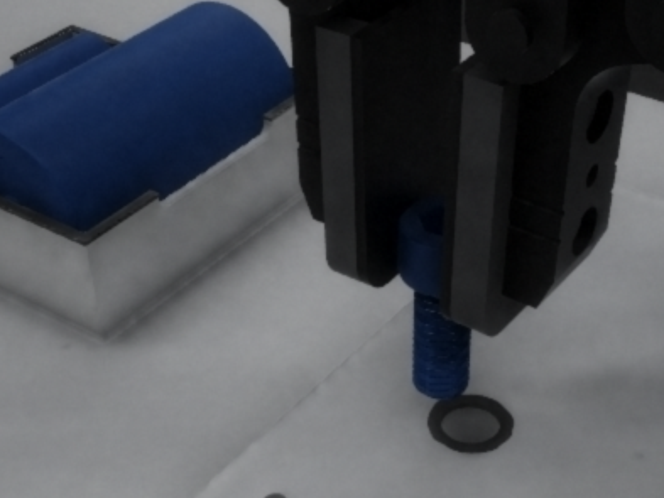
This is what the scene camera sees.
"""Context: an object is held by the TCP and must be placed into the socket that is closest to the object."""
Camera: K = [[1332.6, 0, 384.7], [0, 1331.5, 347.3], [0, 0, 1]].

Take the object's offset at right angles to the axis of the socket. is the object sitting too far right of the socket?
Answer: no
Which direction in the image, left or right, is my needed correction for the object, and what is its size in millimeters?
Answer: Right, 4.5 mm
